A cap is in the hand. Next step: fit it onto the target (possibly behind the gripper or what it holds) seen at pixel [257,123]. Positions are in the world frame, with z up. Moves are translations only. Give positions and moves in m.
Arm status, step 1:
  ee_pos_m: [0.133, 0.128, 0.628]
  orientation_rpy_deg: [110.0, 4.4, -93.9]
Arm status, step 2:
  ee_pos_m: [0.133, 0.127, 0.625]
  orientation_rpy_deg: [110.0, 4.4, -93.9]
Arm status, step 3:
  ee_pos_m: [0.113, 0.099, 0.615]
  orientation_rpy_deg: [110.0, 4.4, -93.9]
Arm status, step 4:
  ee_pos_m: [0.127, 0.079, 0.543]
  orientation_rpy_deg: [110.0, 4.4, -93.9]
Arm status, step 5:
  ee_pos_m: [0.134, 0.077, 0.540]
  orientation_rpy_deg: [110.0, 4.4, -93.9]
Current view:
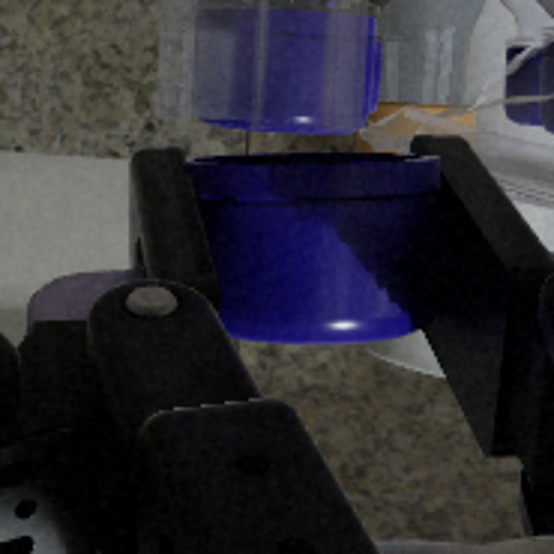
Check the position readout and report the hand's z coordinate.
0.540
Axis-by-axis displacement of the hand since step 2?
[0.001, -0.050, -0.085]
